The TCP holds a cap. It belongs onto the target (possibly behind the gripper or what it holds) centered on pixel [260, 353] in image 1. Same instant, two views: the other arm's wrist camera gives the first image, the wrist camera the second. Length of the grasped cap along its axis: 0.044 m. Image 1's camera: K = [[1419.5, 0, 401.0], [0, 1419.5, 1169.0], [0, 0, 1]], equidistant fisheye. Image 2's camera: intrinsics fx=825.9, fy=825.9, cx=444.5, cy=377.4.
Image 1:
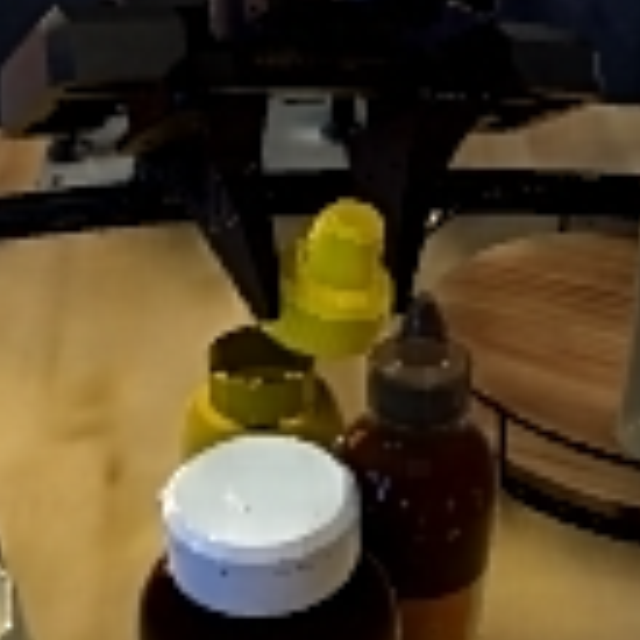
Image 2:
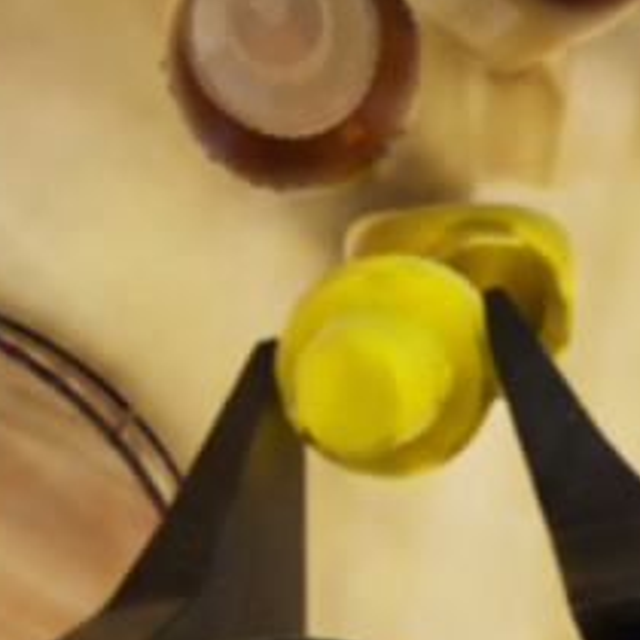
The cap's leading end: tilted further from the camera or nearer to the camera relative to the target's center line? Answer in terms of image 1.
Further

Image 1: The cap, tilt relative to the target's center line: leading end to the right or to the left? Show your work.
Leading end at (318, 320)
30 mm back along its center line: (344, 248)
If it were straight, that would be at (318, 243)
The difference has a component of 25.6 px to the right
At about 3.29 px/mm, that's 25.6 / 3.29 = 7.8 mm
Its tail end leans asin(7.8 / 30) = 15° that way, so its leading end points to the left
Answer: Left

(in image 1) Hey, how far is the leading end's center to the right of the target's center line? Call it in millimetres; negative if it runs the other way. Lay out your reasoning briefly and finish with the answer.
Leading end at (318, 320), target at (260, 353)
Gap along the axis ≈ 6.7 mm
Pushed straight on, it lands at (318, 336)
Its miss has a component of 58.5 px to the right
Scale that way ≈ 3.14 px/mm
Offset = 58.5 / 3.14 = 18.6 mm
Answer: 18.6

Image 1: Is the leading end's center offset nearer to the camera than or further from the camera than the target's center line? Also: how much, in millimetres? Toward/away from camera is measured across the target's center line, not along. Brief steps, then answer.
Image 1: leading end at (318, 320), target at (260, 353)
Image 2: leading end at (399, 358), target at (491, 320)
Let g be the gap along the axis, d the offset away from image 1's camera, and s the offset to the right in image 1
s ≈ 18.6 mm
In image 1 it looks 10.3 mm out along the axis: 0.82 g + 0.58 d - 0.01 s = 10.3
In image 2 it looks -18.3 mm across the axis (right is positive): -0.8 d - 0.6 s = -18.3
Solving: g = 6.5 mm, d = 8.9 mm
Answer: 8.9 mm further
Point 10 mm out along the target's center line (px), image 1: (259, 328)
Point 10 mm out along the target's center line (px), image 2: (500, 330)
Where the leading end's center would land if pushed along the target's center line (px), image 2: (397, 351)
